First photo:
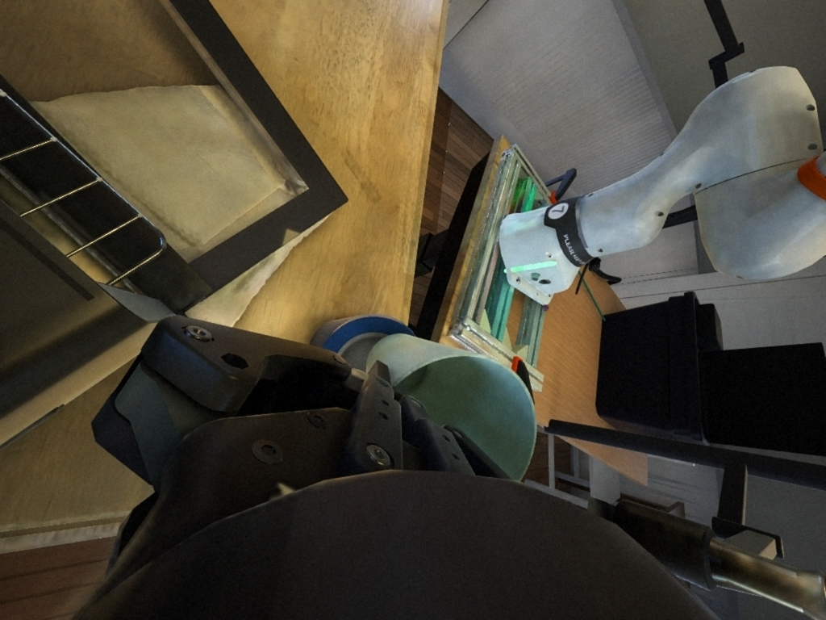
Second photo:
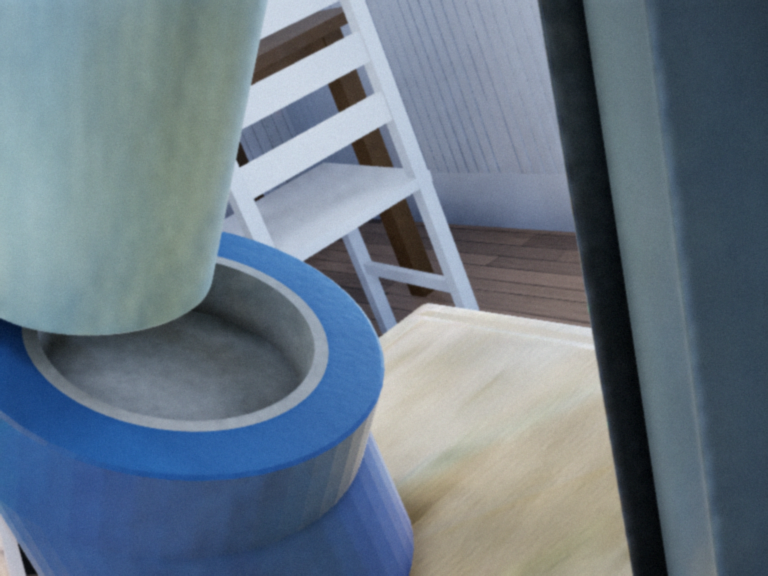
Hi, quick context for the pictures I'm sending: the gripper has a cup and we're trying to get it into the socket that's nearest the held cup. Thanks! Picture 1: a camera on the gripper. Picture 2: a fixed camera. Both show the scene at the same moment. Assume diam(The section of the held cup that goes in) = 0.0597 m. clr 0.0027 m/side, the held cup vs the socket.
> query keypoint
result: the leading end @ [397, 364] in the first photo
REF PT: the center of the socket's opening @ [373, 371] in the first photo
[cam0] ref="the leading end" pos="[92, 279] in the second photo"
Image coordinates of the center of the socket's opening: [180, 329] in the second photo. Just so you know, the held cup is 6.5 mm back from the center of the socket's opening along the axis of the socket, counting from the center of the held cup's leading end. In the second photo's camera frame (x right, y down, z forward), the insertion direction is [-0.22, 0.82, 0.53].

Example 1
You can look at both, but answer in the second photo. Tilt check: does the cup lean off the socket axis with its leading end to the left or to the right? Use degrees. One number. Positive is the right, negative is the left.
+4.9

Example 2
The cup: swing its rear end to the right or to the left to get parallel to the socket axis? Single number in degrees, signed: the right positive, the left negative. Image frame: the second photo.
+4.9

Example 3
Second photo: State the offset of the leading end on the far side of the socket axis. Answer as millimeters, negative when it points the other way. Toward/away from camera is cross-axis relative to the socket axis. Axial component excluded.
+7.8

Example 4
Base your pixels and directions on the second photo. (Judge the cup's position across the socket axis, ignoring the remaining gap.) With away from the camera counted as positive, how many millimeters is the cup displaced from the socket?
7.8 mm

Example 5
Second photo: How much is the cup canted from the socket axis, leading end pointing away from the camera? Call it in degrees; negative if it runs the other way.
-6.7

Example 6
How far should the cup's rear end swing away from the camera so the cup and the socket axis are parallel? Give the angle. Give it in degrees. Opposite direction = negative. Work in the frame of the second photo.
-6.7

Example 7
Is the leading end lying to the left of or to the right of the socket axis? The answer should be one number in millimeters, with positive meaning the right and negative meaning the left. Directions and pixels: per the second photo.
-21.6
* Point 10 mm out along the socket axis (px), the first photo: [373, 375]
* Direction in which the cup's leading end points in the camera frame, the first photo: [-0.26, -0.12, 0.96]
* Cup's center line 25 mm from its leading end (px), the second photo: [92, 180]
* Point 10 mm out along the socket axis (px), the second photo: [185, 295]
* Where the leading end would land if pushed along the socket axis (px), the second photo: [90, 301]
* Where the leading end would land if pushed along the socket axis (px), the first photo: [397, 362]
